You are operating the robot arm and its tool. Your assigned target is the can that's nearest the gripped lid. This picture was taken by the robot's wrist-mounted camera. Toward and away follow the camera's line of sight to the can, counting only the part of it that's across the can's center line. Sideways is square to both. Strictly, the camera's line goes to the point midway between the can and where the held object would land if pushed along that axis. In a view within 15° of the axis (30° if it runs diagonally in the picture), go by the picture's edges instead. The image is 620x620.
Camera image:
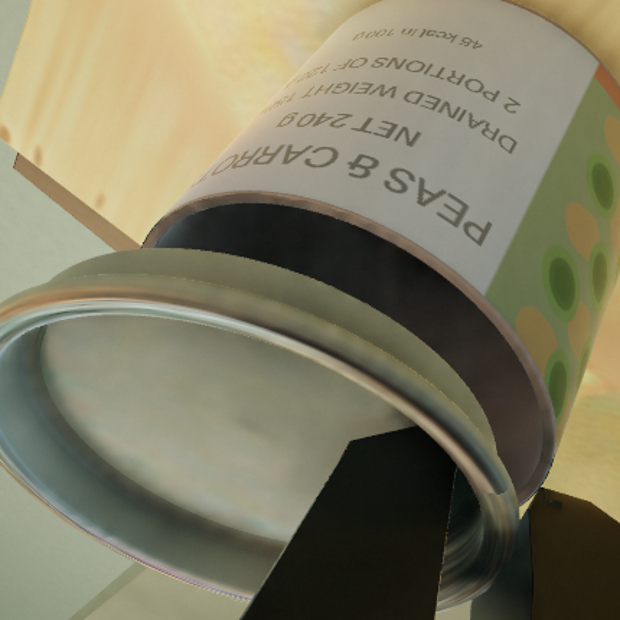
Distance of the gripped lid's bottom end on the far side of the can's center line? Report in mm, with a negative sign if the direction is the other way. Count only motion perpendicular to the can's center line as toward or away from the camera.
-7.1

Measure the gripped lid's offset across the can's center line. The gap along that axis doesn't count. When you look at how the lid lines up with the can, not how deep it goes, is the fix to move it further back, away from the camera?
Yes

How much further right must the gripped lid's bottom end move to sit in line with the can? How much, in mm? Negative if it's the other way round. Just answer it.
5.4

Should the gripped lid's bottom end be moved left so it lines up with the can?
no

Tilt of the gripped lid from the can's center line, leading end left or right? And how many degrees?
left, 11 degrees

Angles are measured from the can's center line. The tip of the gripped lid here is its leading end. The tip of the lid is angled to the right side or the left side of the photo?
It is angled to the left side.

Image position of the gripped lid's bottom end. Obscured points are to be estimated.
(253,421)

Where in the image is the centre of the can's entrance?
(328,381)

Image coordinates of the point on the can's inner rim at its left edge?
(145,264)

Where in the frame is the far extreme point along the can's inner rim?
(269,468)

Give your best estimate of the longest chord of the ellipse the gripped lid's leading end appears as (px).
496 px

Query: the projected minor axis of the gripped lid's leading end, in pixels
260 px

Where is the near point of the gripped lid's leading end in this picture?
(332,283)

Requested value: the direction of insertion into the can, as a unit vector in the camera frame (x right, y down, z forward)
[0.42, -0.63, 0.65]

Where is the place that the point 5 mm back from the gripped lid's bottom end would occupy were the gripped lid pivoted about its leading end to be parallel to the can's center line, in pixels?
(232,453)

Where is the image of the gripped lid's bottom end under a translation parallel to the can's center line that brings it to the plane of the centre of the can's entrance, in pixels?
(311,333)
